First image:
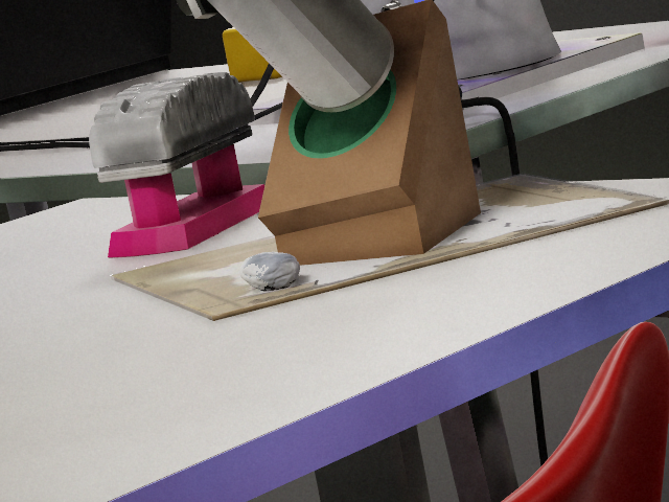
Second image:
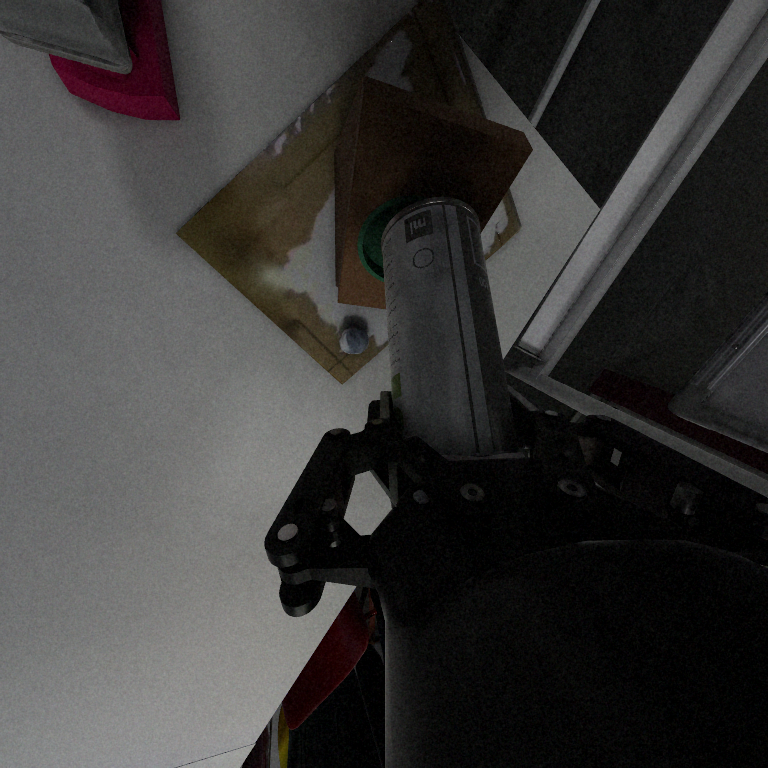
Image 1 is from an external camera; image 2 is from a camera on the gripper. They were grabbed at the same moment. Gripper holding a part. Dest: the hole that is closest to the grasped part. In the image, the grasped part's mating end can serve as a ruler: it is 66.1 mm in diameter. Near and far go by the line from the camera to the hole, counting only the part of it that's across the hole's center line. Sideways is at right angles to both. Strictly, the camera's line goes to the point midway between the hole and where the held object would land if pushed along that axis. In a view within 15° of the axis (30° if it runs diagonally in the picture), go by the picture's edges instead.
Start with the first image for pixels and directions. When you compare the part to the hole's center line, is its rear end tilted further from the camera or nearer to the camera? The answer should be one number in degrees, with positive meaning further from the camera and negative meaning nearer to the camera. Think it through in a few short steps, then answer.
Leading end at (345, 64)
50 mm back along its center line: (305, 22)
If it were straight, that would be at (303, 11)
The difference has a component of 8.6 px nearer to the camera
At about 1.01 px/mm, that's 8.6 / 1.01 = 8.5 mm
Its rear end leans asin(8.5 / 50) = 10° that way, so its leading end points further from the camera
Final answer: -10
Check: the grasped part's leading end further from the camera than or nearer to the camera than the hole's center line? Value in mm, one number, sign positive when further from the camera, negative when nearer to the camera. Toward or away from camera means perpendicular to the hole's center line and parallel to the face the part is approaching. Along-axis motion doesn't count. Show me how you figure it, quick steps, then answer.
The first image: leading end at (345, 64), hole at (342, 108)
The second image: leading end at (428, 242), hole at (406, 248)
Let g be the gap along the axis, d the offset away from the first image's camera, and s the offset to the right in the first image
s ≈ 18.3 mm
In the first image it looks 19.5 mm out along the axis: 0.78 g + 0.62 d = 19.5
In the second image it looks -0.7 mm out along the axis: 0.62 g - 0.77 d - 0.16 s = -0.7
Solving: g = 16.6 mm, d = 10.5 mm
Final answer: 10.5
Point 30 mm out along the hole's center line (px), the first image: (317, 77)
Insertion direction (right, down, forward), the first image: [0.50, 0.57, 0.66]
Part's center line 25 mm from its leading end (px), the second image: (432, 274)
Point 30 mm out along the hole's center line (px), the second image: (409, 276)
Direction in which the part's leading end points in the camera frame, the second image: [-0.06, -0.97, 0.24]
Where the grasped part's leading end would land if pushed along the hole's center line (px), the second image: (426, 226)
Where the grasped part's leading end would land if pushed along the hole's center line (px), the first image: (358, 81)
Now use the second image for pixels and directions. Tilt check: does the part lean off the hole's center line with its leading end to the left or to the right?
Right
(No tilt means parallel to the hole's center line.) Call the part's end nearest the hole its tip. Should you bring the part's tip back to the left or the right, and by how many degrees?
The left, 2°
